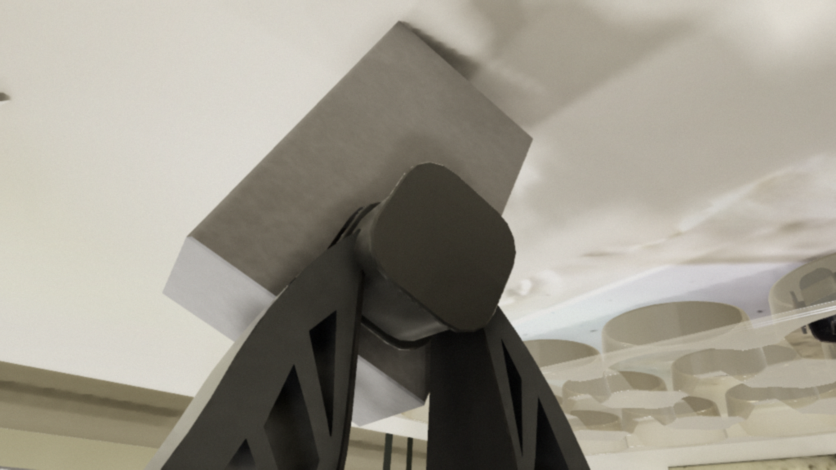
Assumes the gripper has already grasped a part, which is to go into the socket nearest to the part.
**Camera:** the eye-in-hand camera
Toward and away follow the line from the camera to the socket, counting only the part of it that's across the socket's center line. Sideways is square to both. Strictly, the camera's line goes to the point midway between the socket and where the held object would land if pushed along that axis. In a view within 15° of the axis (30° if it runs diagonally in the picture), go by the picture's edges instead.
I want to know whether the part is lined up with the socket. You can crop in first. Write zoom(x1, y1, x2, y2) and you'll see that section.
zoom(140, 100, 500, 460)
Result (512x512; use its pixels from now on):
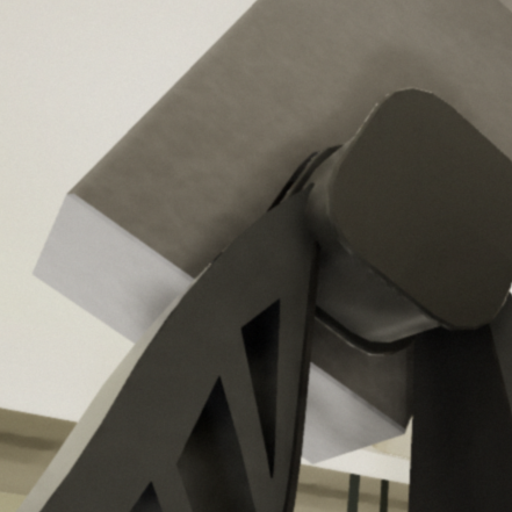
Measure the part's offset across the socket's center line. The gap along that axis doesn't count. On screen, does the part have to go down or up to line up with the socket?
Up
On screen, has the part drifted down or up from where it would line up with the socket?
Down
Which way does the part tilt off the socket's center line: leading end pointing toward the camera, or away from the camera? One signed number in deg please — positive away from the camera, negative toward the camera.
4
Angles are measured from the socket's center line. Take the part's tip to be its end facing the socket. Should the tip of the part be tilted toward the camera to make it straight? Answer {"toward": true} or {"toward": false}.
{"toward": true}
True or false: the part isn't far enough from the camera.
True
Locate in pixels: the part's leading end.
x=359, y=248
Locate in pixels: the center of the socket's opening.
x=355, y=241
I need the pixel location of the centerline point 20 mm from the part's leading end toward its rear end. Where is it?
x=438, y=205
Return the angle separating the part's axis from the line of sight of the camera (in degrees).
34 deg
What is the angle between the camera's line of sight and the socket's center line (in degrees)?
37 deg
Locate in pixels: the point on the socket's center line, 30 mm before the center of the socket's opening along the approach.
x=457, y=161
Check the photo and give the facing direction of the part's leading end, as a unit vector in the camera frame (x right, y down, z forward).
[-0.53, 0.33, 0.78]
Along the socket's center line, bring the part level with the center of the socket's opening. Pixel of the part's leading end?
x=316, y=281
